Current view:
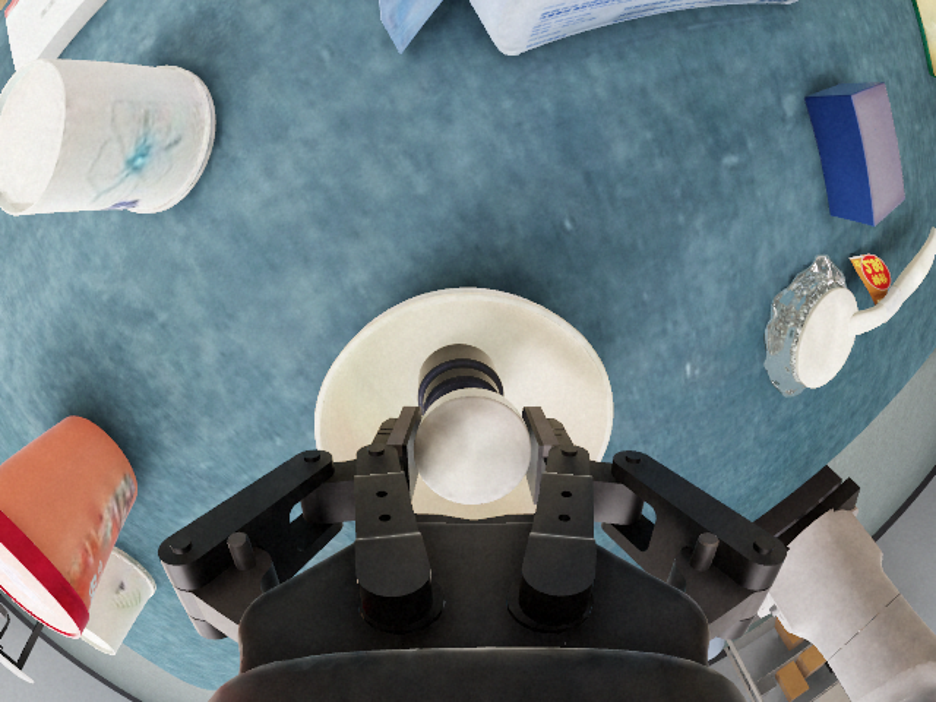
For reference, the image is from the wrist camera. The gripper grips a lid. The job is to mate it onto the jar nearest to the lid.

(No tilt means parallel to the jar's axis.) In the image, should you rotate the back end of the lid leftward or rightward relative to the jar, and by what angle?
Rightward, 3°
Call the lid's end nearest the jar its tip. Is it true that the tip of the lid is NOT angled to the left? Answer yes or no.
yes
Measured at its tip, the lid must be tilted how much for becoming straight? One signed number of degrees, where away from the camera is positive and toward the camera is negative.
-16°
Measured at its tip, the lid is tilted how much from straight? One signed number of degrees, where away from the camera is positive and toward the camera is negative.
+16°
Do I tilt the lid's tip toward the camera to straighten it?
Yes.
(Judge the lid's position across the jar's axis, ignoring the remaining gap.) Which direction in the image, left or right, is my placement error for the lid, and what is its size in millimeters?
Right, 1.5 mm
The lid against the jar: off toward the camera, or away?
toward the camera
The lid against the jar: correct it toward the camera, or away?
away
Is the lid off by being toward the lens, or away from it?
Toward the lens, 5.8 mm.
